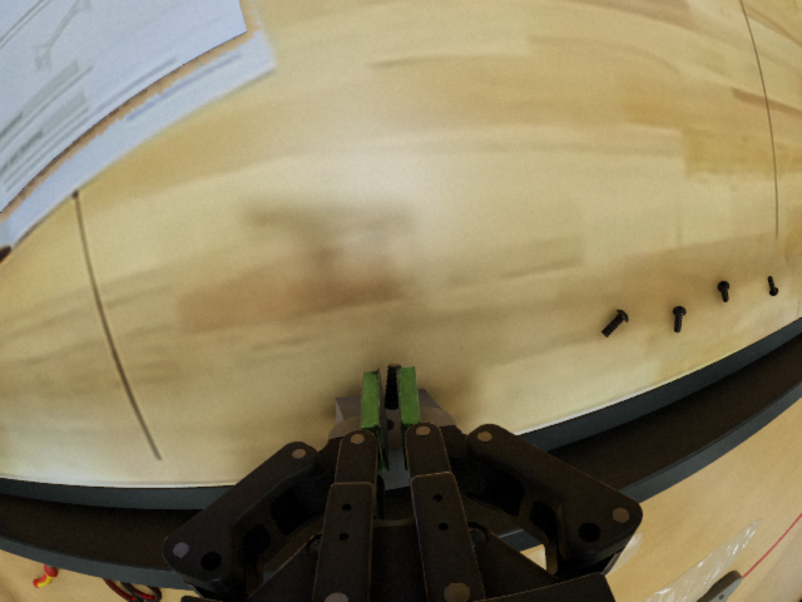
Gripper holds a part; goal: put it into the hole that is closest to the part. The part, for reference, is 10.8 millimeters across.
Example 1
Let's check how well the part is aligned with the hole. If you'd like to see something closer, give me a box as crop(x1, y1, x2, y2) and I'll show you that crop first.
crop(310, 300, 460, 450)
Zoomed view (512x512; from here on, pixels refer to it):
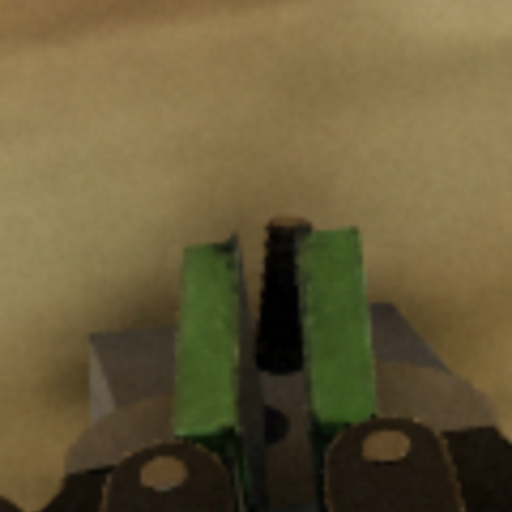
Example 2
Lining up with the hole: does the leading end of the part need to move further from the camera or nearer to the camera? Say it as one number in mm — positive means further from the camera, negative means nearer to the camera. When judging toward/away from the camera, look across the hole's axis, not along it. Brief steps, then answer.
Leading end at (277, 367), hole at (243, 424)
Gap along the axis ≈ 13.6 mm
Pushed straight in, it lands at (273, 455)
Its miss has a component of 30.0 px nearer to the camera
Scale that way ≈ 4.03 px/mm
Offset = 30.0 / 4.03 = 7.4 mm
Answer: 7.4
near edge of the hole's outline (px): (242, 449)
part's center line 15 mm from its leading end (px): (286, 255)
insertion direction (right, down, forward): [-0.05, 0.97, 0.24]
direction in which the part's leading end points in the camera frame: [-0.08, 0.99, 0.11]
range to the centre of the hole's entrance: 17.9 cm
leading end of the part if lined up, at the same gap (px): (246, 337)
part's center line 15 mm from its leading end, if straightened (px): (281, 261)
